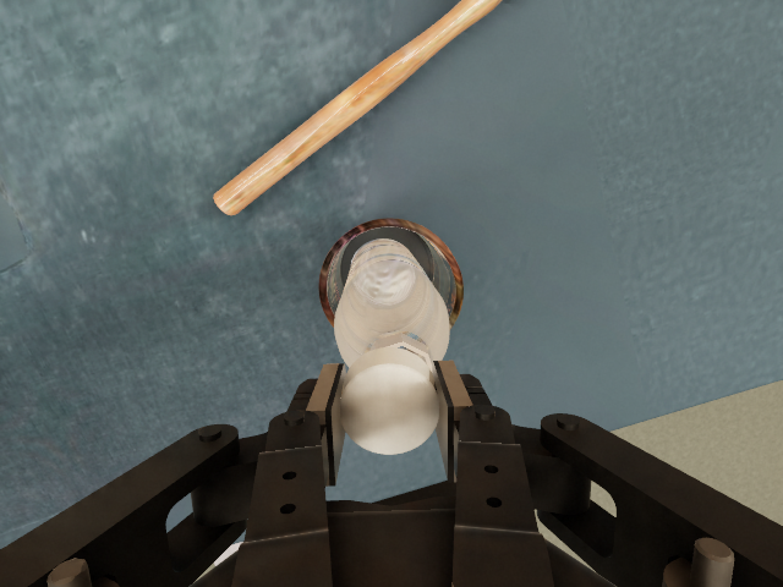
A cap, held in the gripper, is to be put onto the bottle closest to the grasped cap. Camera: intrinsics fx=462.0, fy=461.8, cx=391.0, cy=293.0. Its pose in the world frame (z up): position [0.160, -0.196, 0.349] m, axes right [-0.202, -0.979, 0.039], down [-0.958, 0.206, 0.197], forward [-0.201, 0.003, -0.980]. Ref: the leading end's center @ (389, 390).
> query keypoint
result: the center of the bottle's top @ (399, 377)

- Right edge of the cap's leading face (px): (435, 385)
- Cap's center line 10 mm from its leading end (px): (389, 405)
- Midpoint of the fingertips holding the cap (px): (389, 397)
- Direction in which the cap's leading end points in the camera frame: [-0.01, -0.26, 0.97]
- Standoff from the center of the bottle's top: 4.4 mm
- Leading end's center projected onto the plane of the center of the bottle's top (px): (388, 385)
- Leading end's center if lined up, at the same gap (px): (400, 382)
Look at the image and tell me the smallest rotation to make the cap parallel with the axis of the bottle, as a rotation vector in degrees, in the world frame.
[2, 3, 0]
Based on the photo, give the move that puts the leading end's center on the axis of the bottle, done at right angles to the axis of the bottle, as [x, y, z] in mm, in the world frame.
[1.9, -4.0, 0.0]
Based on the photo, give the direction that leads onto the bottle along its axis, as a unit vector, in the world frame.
[0.00, 0.00, -1.00]
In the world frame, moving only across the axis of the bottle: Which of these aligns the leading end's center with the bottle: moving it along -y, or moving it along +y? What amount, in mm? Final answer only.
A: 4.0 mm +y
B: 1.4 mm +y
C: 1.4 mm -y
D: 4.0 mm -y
D
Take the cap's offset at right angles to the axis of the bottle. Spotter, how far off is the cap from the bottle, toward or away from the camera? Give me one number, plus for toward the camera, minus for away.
-2.3 mm
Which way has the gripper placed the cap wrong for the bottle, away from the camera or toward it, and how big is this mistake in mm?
Away from the camera, 2.3 mm.
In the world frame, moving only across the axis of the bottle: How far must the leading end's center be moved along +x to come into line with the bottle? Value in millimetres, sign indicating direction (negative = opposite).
1.9
